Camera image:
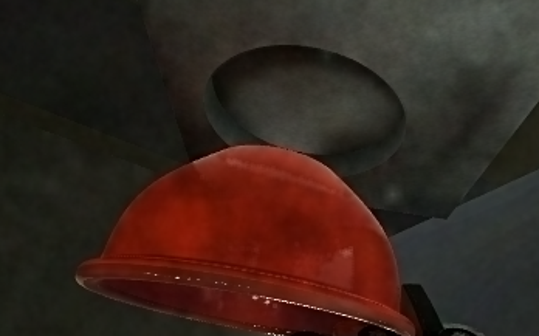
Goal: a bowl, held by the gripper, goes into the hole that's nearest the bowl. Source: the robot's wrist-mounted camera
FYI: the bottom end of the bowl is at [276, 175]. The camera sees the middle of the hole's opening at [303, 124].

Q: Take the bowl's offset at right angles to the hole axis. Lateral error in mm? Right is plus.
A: -6.3 mm
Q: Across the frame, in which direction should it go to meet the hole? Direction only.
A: right
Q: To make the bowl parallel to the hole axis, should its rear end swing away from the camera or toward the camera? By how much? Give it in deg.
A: toward, 6.5 degrees
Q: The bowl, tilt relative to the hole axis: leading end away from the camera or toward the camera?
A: toward
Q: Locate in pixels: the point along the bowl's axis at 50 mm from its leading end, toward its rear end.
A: [249, 309]
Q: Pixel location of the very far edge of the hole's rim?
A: [292, 174]
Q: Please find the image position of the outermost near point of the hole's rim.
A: [320, 48]
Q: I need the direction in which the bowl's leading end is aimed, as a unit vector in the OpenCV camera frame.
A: [0.16, -0.93, 0.33]
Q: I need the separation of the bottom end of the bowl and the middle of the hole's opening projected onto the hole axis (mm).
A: 25.2 mm
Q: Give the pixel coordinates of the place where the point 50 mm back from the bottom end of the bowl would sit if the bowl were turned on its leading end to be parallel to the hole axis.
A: [249, 305]
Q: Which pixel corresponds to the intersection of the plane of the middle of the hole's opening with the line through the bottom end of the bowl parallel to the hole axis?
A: [287, 122]
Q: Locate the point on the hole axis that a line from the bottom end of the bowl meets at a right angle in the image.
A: [293, 178]
